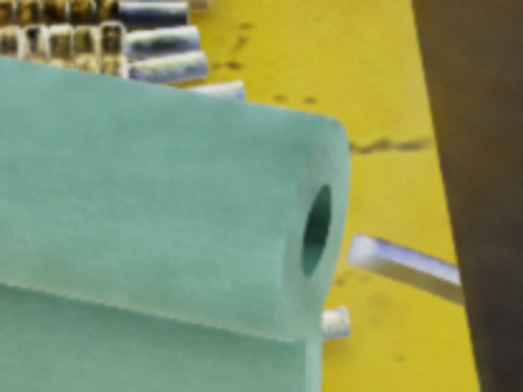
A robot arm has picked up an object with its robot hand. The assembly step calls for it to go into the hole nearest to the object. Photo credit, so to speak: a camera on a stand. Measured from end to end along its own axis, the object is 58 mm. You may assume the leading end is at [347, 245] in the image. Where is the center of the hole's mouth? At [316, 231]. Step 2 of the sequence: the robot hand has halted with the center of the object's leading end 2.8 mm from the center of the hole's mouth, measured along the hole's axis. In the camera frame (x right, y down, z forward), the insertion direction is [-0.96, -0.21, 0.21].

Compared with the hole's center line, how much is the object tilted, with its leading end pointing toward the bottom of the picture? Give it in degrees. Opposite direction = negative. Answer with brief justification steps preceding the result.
Leading end at [347, 245]
10 mm back along its center line: [446, 286]
If it were straight, that would be at [451, 266]
The difference has a component of 20.9 px toward the bottom of the picture
At about 10.91 px/mm, that's 20.9 / 10.91 = 1.9 mm
Its rear end leans asin(1.9 / 10) = 11° that way, so its leading end points toward the top of the picture
Final answer: -11
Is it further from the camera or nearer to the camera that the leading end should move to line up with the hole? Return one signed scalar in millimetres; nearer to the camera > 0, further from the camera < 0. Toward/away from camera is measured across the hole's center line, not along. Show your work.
Leading end at [347, 245], hole at [316, 231]
Gap along the axis ≈ 2.8 mm
Pushed straight in, it lands at [318, 240]
Its miss has a component of 3.5 px further from the camera
Scale that way ≈ 2.64 px/mm
Offset = 3.5 / 2.64 = 1.3 mm
Final answer: 1.3
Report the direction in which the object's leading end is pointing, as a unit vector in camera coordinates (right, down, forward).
[-0.91, -0.39, 0.12]
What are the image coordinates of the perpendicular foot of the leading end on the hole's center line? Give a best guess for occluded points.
[346, 236]
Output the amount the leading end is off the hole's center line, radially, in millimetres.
1.5 mm
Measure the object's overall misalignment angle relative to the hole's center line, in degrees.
12 degrees
